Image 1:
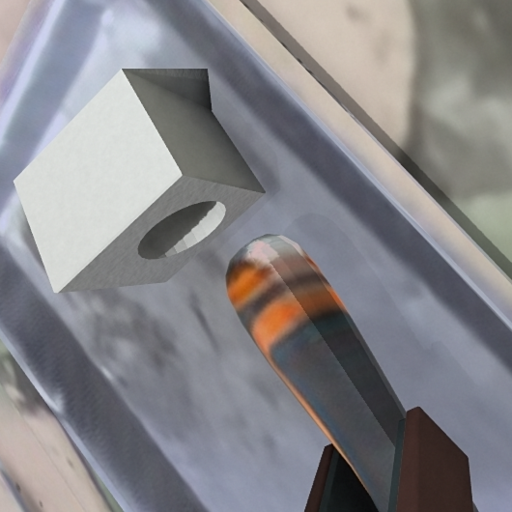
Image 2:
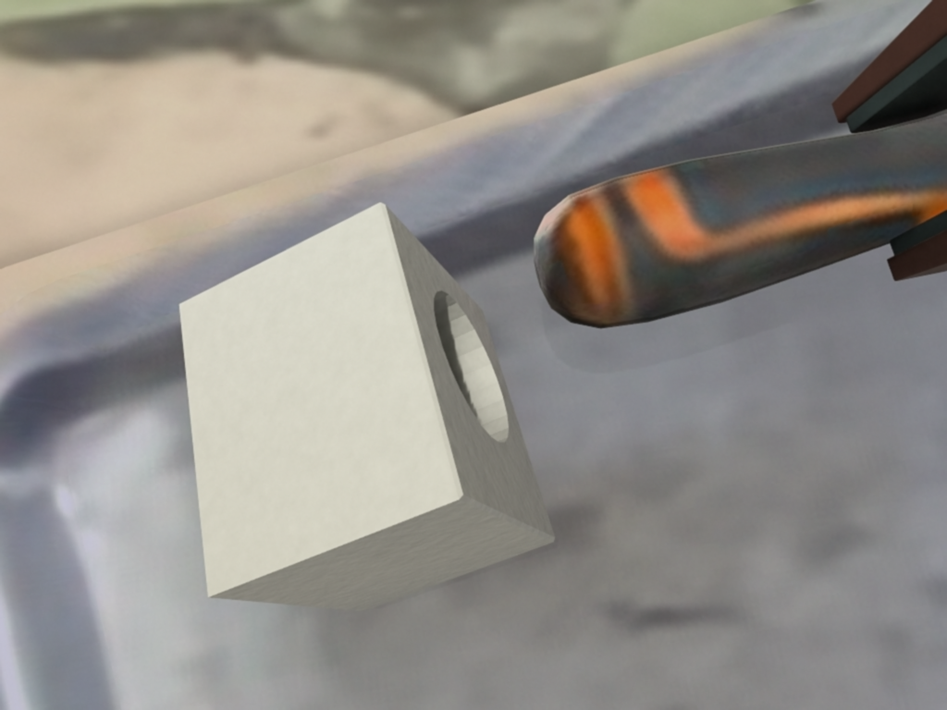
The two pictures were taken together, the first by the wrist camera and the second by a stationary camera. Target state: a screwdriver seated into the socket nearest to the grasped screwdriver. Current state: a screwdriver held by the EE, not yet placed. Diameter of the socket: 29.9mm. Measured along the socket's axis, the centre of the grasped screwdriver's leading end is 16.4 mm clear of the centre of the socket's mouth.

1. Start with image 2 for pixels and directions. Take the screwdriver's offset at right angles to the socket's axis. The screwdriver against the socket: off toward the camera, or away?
away

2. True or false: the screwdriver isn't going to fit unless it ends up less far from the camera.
True

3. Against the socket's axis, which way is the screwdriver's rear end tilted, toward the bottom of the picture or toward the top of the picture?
Down

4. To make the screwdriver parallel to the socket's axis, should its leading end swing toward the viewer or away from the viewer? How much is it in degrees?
Away, 11°

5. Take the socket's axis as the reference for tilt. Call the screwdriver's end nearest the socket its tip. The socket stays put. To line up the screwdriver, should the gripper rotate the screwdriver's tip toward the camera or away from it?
Rotate the tip 11° away from the camera.
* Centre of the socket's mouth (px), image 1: [183, 230]
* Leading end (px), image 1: [246, 244]
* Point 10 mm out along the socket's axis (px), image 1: [197, 256]
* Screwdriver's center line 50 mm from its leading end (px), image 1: [343, 387]
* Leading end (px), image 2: [537, 274]
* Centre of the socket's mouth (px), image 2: [473, 365]
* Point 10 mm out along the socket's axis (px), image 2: [522, 344]
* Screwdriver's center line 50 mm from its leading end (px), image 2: [795, 208]
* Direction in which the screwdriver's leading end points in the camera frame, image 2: [-0.97, 0.24, 0.04]
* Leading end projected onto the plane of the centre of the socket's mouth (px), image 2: [461, 309]
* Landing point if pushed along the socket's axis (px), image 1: [221, 203]
